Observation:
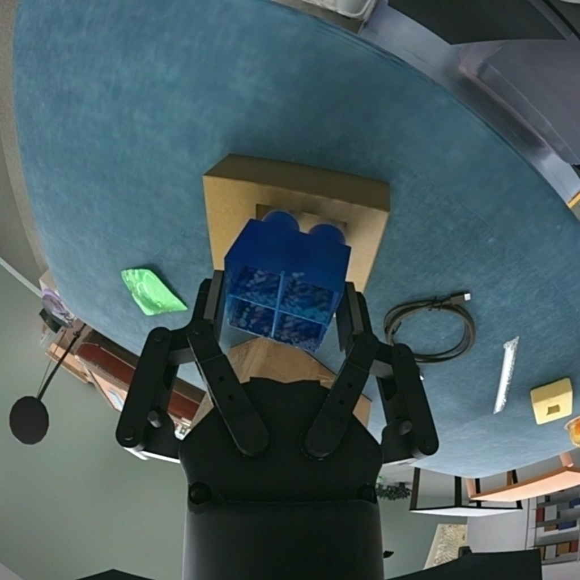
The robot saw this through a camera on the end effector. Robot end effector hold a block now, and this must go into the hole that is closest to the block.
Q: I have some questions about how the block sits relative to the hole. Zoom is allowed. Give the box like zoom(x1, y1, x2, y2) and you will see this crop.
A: zoom(180, 120, 420, 360)
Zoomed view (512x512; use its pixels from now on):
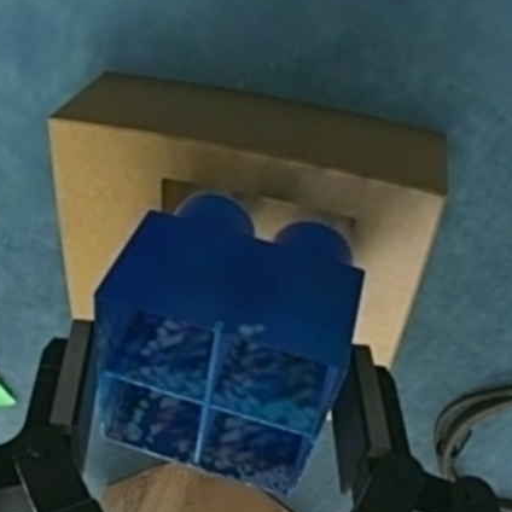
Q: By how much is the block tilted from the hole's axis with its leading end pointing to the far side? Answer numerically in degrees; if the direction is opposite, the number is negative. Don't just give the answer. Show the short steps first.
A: Leading end at [256, 275]
50 mm back along its center line: [213, 384]
If it were straight, that would be at [212, 381]
The difference has a component of 2.4 px to the far side
At about 2.28 px/mm, that's 2.4 / 2.28 = 1.1 mm
Its rear end leans asin(1.1 / 50) = 1° that way, so its leading end points to the near side
Answer: -1
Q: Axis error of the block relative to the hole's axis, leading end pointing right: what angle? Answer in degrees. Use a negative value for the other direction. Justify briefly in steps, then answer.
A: Leading end at [256, 275]
50 mm back along its center line: [213, 384]
If it were straight, that would be at [212, 381]
The difference has a component of 1.7 px right
At about 3.58 px/mm, that's 1.7 / 3.58 = 0.5 mm
Its rear end leans asin(0.5 / 50) = 1° that way, so its leading end points left
Answer: -1
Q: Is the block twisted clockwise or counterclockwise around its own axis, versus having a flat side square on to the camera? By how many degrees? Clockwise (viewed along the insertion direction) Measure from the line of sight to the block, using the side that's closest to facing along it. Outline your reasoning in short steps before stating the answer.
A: Across its leading end, its midline runs from [175, 252] to [339, 299]
Square to the camera, that would run from [177, 244] to [335, 306]
So it's rolled about 7° counterclockwise
Answer: 7 deg counterclockwise
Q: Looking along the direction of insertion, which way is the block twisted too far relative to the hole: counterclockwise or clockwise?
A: clockwise
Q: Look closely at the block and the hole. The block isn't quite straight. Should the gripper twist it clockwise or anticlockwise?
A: anticlockwise
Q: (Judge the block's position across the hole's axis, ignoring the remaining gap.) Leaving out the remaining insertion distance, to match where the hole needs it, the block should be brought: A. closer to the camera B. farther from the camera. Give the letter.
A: B
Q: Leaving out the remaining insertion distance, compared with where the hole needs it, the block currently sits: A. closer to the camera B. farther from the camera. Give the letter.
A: A
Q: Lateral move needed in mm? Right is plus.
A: -2.7 mm
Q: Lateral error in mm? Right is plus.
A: 2.7 mm
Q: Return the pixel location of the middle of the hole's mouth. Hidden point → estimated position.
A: [248, 274]
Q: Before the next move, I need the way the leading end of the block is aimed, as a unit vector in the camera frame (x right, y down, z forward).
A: [0.27, -0.71, 0.65]
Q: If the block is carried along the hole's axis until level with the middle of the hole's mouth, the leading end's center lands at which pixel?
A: [265, 253]
